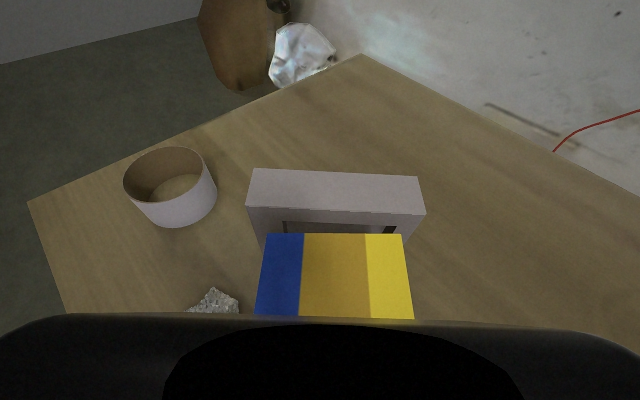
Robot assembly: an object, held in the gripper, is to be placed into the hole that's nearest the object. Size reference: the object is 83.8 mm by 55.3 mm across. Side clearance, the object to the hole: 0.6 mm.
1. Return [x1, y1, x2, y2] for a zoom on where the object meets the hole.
[220, 140, 480, 400]
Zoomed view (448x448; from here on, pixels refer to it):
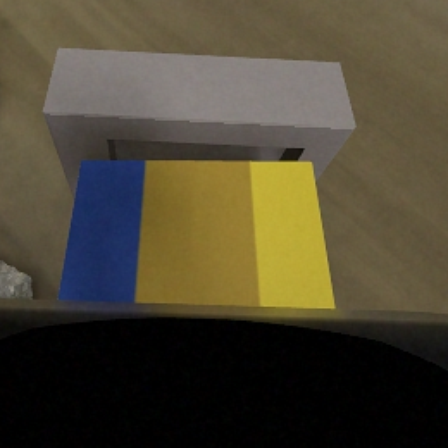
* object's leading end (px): [195, 190]
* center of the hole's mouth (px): [200, 173]
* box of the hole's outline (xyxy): [107, 138, 305, 200]
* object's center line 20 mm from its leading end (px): [195, 238]
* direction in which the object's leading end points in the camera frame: [0.04, -0.83, 0.56]
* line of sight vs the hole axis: 63.9°
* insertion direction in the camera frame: [0.03, -0.82, 0.58]
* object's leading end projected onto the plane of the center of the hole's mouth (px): [195, 151]
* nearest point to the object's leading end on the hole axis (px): [200, 209]
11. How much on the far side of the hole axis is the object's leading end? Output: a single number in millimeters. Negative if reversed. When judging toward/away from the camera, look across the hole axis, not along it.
-21.2
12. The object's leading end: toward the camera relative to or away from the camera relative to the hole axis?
toward
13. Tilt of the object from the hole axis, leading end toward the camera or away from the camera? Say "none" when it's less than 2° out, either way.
none
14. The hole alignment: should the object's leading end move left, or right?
right
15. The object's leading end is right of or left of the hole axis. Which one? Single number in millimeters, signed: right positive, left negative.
-2.2
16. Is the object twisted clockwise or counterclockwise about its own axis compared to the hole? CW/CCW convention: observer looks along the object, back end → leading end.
counterclockwise
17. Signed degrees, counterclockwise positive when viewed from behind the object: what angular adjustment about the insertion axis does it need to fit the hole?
-5.8
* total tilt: 1.5°
